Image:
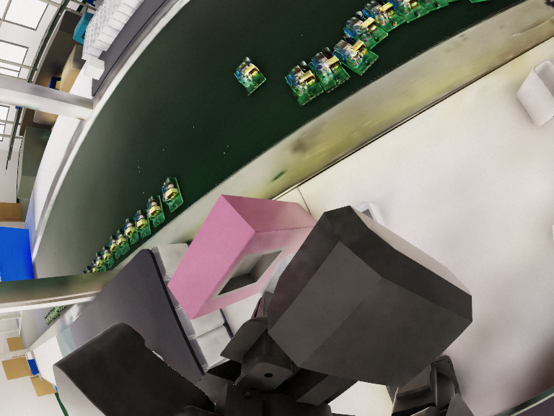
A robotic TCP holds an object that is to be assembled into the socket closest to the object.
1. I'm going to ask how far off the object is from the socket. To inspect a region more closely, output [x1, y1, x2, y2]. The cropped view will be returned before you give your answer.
[160, 150, 360, 350]
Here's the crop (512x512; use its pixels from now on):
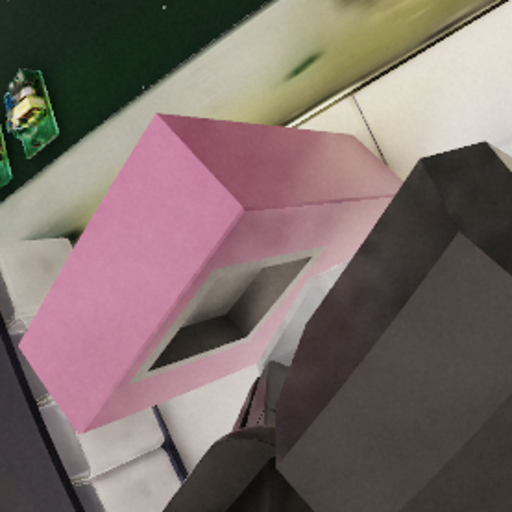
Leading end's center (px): (330, 296)
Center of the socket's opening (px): (234, 311)
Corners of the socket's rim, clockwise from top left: (217, 277), (313, 256), (246, 337), (146, 372)
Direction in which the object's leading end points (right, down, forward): [-0.71, -0.58, 0.41]
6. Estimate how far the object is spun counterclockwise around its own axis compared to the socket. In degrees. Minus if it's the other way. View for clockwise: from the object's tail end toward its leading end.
+9.9
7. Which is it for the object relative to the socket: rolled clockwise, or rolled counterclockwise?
Counterclockwise
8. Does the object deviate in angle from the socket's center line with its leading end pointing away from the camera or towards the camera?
Away
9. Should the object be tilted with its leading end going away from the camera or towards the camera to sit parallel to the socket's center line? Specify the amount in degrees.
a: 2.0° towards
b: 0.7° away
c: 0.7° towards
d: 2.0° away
a
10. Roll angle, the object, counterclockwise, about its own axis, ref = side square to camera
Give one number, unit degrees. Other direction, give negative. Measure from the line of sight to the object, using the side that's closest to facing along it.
+34.8
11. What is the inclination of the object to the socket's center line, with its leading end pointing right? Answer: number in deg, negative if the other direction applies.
-4.1
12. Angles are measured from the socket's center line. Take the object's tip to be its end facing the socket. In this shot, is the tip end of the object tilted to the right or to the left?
It's tilted to the left.
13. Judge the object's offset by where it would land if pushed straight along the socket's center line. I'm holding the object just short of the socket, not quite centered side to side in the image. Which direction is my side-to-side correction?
Leftward.
